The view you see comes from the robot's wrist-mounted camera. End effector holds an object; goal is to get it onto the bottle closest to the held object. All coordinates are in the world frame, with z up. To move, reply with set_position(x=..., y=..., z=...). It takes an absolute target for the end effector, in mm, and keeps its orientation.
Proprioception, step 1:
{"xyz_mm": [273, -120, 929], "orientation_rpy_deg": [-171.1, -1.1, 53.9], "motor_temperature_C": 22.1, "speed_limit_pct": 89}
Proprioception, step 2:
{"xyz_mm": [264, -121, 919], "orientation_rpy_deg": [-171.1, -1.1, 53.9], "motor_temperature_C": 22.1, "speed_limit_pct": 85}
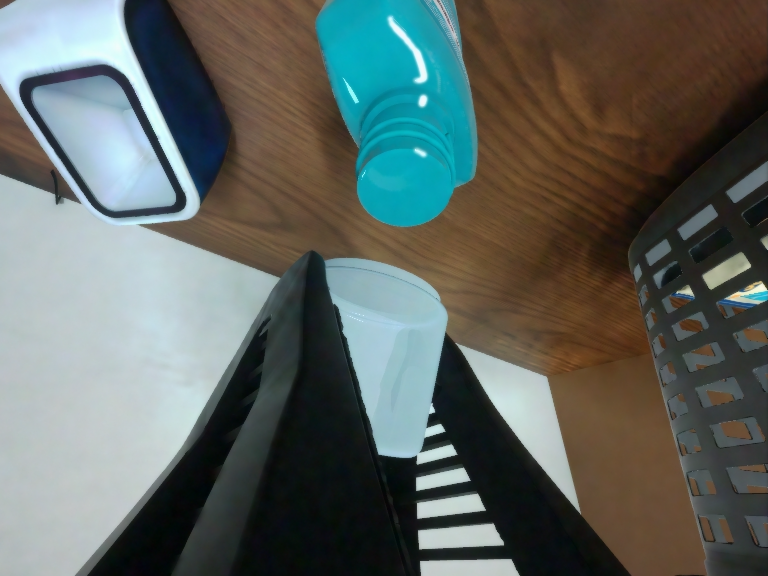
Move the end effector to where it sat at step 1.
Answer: set_position(x=273, y=-120, z=929)
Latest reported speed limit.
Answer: 85%
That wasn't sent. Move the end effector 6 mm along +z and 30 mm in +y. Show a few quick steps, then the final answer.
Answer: Now at [264, -121, 919]
Move by [0, 30, 6]
x: 264 + 0 = 264
y: -121 + 30 = -91
z: 919 + 6 = 925
So: set_position(x=264, y=-91, z=925)
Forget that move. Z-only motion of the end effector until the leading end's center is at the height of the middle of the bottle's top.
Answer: set_position(x=264, y=-121, z=889)
